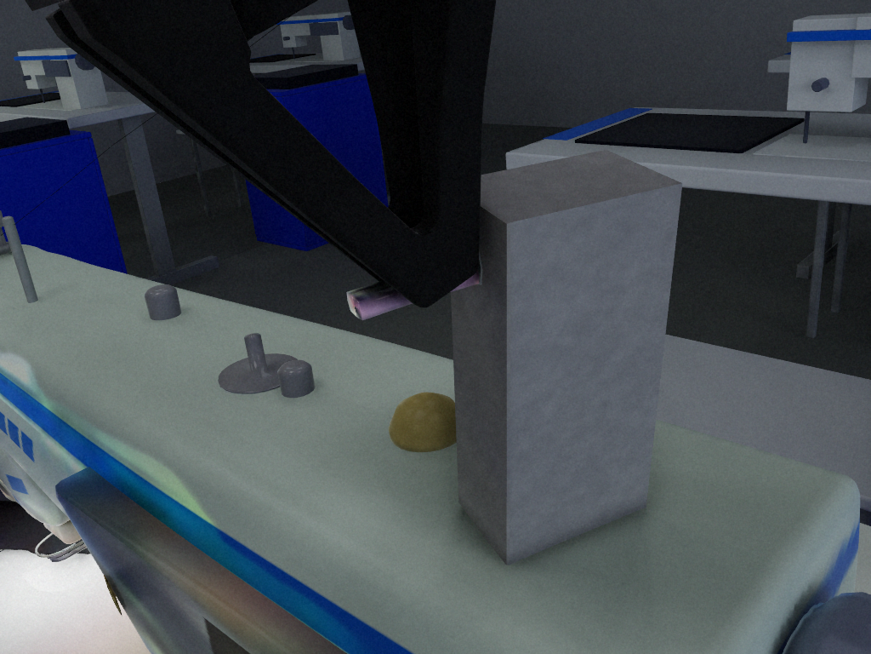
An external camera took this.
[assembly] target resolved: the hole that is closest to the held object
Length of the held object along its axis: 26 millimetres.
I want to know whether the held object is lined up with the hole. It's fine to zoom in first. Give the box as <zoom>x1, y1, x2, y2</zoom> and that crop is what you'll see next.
<zoom>300, 170, 530, 400</zoom>
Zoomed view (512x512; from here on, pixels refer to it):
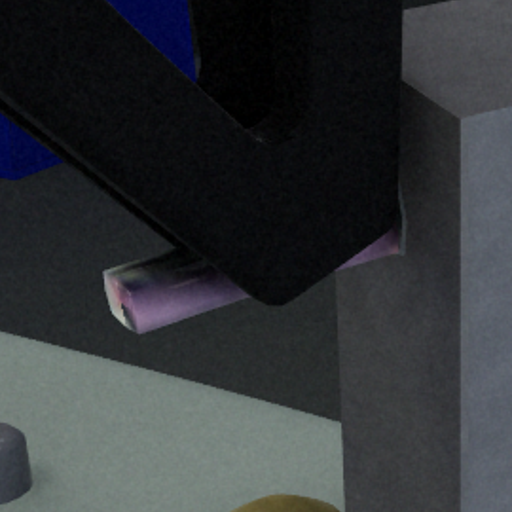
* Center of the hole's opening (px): [375, 205]
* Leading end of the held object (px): [382, 221]
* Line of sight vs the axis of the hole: 66 deg
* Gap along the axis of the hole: 0.9 mm
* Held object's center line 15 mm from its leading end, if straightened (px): [232, 258]
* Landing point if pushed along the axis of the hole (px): [391, 218]
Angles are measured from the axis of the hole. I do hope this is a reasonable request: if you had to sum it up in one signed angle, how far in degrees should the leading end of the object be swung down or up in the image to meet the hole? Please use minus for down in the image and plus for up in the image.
-3°
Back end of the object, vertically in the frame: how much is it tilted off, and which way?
3°, down
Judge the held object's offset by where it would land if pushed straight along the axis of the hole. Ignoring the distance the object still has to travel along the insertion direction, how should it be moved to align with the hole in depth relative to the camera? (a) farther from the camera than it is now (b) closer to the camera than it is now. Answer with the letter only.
a
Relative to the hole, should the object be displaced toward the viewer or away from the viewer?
Away from the viewer
